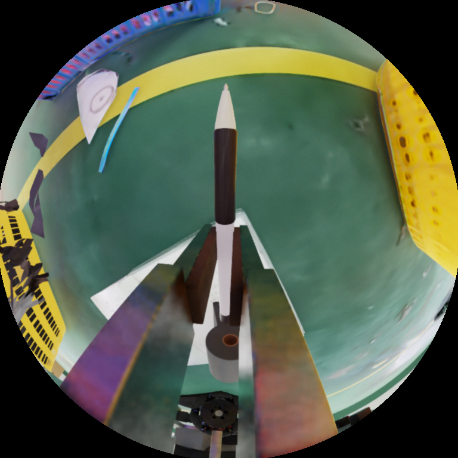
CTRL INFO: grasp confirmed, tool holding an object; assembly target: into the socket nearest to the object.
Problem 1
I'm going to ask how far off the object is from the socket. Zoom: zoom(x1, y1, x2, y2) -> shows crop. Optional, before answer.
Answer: zoom(180, 290, 280, 390)
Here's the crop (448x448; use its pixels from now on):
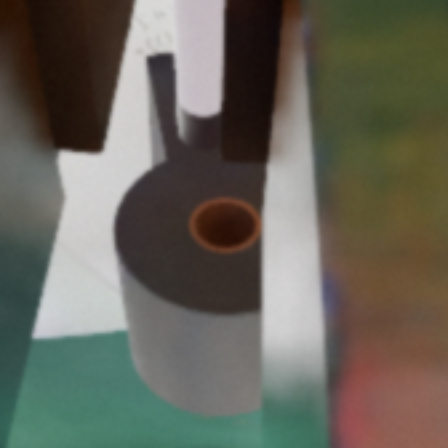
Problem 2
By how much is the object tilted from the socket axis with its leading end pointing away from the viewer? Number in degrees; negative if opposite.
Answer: +13
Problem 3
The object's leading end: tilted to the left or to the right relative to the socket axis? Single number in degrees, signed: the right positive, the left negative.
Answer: 0
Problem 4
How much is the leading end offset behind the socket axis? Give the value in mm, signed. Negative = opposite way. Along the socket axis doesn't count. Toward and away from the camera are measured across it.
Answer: -0.4
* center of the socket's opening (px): (225, 224)
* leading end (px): (203, 132)
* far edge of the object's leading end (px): (204, 113)
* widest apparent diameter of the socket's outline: 61 px
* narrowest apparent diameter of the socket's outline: 45 px
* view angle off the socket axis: 36 degrees
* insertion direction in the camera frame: [-0.02, 0.97, 0.25]
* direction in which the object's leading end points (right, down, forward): [-0.01, 0.89, 0.46]
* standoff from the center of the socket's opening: 27.9 mm
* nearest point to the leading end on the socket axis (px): (229, 131)
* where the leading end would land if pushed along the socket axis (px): (202, 225)
